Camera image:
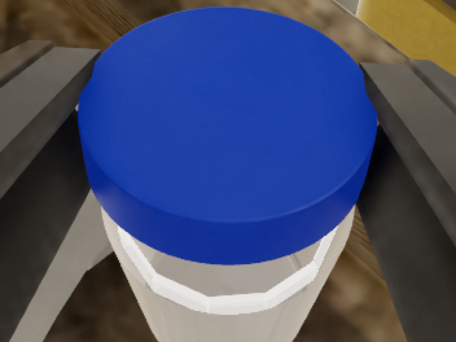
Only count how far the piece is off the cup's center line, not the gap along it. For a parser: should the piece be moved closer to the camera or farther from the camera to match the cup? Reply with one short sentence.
It should be moved closer to the camera.
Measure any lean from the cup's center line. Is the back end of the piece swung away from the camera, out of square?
Yes
